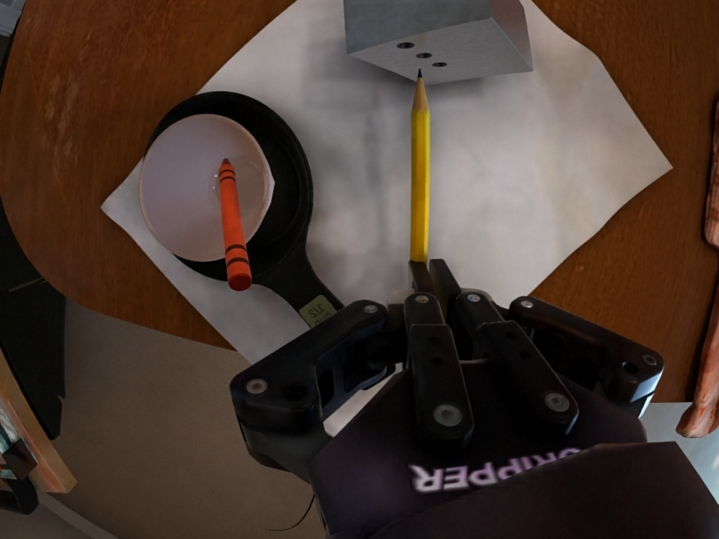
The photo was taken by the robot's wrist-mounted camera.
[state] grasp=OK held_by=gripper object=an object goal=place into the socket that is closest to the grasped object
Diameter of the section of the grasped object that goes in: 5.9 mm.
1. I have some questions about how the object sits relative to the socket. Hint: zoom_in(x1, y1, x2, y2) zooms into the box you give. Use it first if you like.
zoom_in(350, 30, 470, 150)
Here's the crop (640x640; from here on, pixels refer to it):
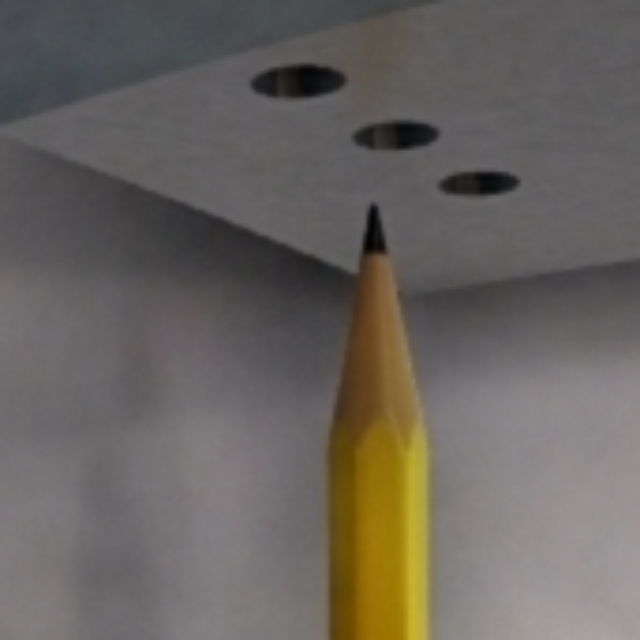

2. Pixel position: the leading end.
(373, 202)

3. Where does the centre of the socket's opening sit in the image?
(396, 136)

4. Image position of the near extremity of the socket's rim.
(395, 121)

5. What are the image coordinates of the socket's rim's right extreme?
(440, 134)

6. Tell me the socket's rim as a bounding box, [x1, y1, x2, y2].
[352, 121, 440, 150]

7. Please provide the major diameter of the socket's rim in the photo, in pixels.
89

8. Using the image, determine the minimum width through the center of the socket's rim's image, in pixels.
29

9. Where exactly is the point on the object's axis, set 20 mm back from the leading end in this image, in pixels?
(377, 449)

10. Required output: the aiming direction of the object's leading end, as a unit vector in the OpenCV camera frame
[-0.02, -0.94, -0.35]

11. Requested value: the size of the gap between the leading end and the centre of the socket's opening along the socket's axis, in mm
4.6

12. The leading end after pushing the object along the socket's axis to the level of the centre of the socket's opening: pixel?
(368, 149)

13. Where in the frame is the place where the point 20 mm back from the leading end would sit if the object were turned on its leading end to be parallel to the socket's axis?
(392, 445)

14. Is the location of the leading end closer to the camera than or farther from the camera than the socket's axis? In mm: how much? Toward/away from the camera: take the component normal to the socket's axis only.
2.8 mm farther

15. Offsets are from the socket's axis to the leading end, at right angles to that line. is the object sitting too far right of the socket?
no

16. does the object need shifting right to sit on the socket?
yes

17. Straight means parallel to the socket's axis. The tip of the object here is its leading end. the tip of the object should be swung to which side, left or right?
left

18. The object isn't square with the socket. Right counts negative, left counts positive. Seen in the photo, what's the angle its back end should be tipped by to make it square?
-4°

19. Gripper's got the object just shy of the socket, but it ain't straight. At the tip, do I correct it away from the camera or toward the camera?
Away

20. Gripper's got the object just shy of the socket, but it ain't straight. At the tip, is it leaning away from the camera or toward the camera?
Toward

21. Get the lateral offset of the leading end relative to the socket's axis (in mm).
3.6
